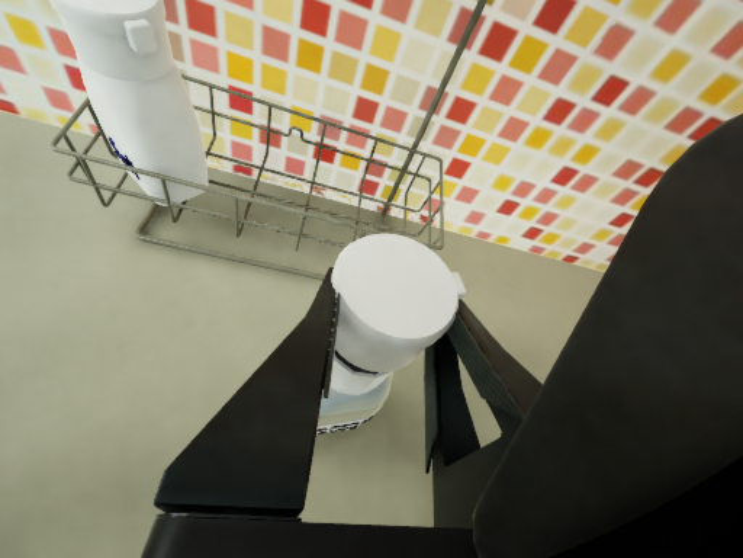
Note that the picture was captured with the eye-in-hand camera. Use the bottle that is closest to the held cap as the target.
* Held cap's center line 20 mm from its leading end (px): [390, 297]
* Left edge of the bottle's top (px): [324, 329]
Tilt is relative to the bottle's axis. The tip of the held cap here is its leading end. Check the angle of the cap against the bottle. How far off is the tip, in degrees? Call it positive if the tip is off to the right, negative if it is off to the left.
+3.0°
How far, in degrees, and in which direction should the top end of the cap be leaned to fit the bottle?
3.0° to the right
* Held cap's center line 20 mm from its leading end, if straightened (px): [392, 298]
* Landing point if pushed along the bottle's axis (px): [370, 330]
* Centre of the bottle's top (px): [366, 334]
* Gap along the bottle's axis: 8.0 mm
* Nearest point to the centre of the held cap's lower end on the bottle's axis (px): [372, 326]
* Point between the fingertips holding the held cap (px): [387, 291]
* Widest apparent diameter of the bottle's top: 86 px
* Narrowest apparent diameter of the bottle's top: 75 px
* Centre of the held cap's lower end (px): [375, 322]
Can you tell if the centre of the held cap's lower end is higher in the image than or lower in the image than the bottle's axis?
Higher
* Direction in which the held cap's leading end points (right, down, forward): [-0.25, 0.56, 0.79]
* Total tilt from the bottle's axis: 3.1°
